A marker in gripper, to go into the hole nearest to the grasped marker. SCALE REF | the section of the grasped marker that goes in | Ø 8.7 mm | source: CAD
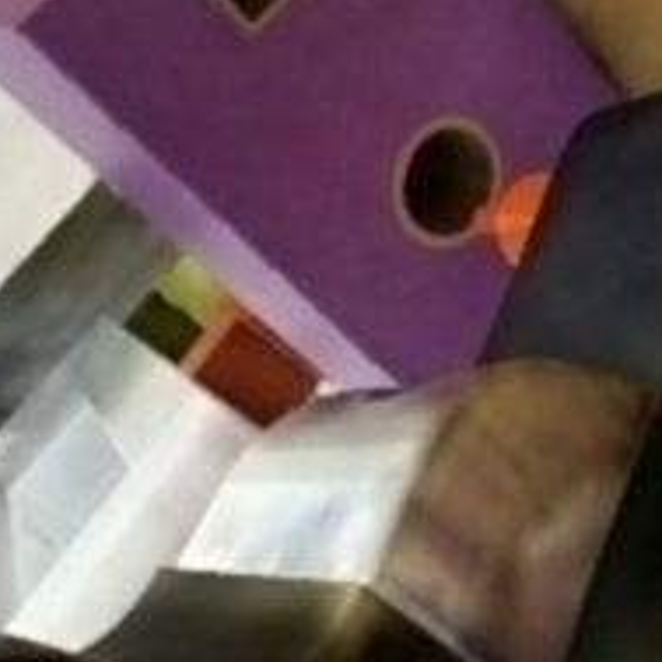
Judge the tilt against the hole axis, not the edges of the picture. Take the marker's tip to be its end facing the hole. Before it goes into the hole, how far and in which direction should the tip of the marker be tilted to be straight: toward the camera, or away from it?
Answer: 7° toward the camera
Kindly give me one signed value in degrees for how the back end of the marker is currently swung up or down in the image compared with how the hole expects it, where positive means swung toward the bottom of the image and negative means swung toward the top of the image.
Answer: -7°
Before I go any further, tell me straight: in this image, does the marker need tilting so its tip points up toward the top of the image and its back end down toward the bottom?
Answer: Yes
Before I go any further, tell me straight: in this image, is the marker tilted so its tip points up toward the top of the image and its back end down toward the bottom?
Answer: No
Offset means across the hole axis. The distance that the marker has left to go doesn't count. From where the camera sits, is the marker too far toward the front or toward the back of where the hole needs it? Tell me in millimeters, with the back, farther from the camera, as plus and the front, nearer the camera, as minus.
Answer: -2.1 mm
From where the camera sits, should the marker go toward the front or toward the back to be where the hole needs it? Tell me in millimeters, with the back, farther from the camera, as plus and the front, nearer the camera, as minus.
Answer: +2.1 mm
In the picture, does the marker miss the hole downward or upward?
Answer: It misses downward in the picture.
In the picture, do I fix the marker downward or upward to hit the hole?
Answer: Fix it upward in the picture.
